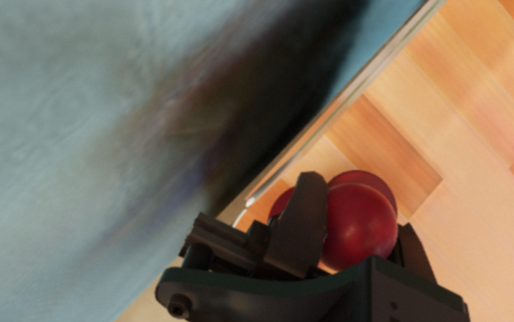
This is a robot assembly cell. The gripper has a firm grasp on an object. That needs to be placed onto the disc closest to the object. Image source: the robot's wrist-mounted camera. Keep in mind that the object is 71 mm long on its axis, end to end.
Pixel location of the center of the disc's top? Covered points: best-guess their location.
(358, 213)
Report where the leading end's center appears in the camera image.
(309, 227)
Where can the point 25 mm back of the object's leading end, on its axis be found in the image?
(325, 227)
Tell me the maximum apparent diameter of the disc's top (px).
87
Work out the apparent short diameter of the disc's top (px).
82
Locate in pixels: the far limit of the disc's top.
(398, 213)
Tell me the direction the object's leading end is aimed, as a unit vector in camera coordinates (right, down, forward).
[-0.23, -0.02, 0.97]
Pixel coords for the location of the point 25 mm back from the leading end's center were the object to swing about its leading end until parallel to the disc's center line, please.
(326, 228)
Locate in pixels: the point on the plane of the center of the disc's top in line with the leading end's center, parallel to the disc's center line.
(308, 227)
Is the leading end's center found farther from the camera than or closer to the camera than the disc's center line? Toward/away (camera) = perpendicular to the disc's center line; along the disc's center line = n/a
Closer
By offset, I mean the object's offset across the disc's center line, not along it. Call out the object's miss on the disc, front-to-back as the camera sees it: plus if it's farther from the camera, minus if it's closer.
-23.5 mm
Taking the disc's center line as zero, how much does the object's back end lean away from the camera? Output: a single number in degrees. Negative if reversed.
-0.1
